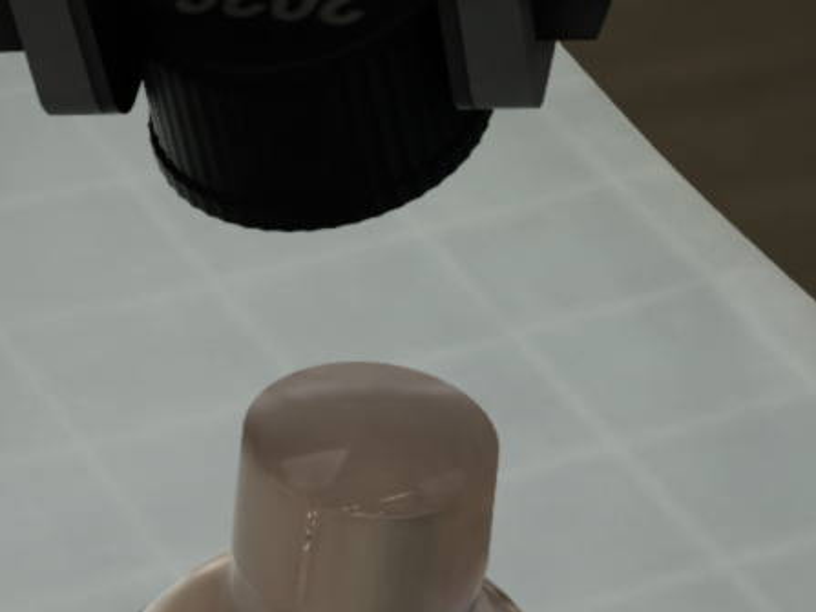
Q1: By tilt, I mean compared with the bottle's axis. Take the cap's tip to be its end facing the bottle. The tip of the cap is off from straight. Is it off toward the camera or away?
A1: away
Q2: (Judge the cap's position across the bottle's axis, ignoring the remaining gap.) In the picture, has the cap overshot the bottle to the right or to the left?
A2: It has overshot to the left.
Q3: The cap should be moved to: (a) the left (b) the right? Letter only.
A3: b
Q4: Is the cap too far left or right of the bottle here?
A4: left
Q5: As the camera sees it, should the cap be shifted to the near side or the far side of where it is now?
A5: the far side
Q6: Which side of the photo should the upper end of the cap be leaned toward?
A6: The right.
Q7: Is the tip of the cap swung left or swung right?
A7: It's swung right.
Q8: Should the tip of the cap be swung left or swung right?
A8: It should be swung left.
